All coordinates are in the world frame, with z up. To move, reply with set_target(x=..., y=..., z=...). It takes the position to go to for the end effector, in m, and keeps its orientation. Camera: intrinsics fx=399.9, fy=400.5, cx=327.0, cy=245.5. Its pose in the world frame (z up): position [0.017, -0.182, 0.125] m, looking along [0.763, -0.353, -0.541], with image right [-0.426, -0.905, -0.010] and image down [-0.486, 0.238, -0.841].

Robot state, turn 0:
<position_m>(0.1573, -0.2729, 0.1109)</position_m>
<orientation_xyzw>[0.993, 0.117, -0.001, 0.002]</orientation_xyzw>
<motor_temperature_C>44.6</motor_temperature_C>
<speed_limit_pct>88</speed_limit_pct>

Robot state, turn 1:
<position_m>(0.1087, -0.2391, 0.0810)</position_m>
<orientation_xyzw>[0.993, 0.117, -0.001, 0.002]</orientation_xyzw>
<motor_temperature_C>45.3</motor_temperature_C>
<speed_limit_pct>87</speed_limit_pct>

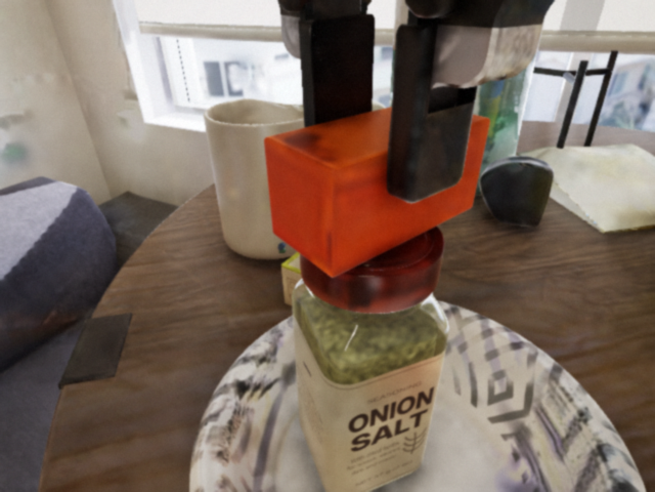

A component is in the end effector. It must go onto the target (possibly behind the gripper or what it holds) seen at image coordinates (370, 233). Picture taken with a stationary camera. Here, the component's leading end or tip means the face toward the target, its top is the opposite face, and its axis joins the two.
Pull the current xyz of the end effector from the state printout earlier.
(0.1087, -0.2391, 0.0810)
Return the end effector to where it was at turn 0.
set_target(x=0.1573, y=-0.2729, z=0.1109)
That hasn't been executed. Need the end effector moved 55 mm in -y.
set_target(x=0.1087, y=-0.2941, z=0.0810)
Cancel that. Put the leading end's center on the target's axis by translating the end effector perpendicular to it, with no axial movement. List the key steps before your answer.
Now at (0.1087, -0.2391, 0.0810)
Move by (-0.0038, 0.0045, 0.0000)
x: 0.1087 - 0.0038 = 0.1049
y: -0.2391 + 0.0045 = -0.2346
z: 0.0810 + 0.0000 = 0.0810
So: set_target(x=0.1049, y=-0.2346, z=0.0810)
